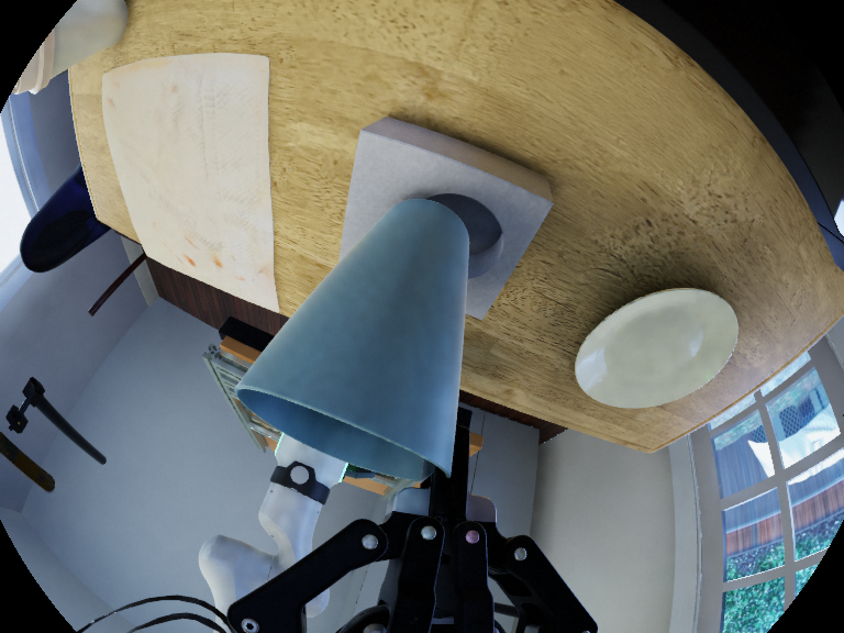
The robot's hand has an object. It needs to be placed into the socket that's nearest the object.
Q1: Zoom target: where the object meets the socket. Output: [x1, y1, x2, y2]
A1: [250, 70, 660, 480]
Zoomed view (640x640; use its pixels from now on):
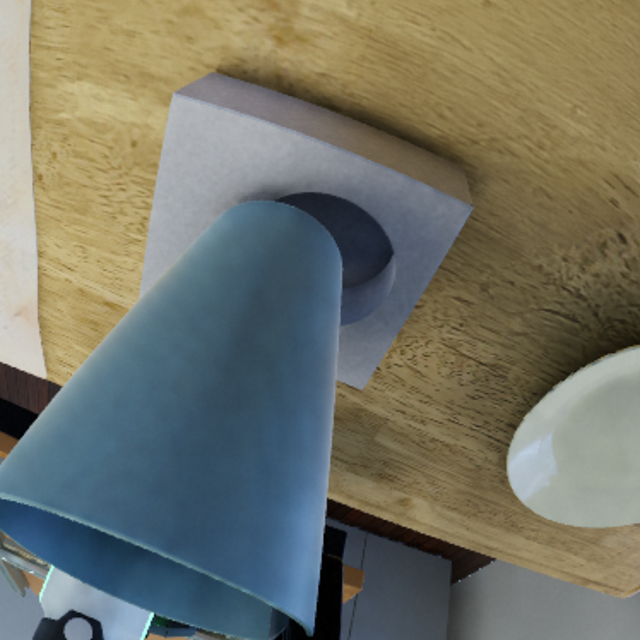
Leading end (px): (274, 257)
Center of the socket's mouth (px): (316, 264)
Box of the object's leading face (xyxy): [210, 198, 342, 307]
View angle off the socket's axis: 32.4°
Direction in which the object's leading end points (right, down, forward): [0.27, -0.77, 0.58]
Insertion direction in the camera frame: [0.24, -0.69, 0.68]
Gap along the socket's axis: 5 mm
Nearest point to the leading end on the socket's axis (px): (314, 271)
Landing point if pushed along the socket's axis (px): (277, 251)

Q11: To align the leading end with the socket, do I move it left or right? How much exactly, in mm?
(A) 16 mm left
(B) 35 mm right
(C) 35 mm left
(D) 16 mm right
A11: D

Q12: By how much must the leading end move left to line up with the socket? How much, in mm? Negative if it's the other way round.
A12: -16

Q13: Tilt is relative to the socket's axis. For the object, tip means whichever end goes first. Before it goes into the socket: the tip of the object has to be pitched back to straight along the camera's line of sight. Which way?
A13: Away from the lens

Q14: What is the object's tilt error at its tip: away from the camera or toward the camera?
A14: The tip is off by 7.5° toward the camera.
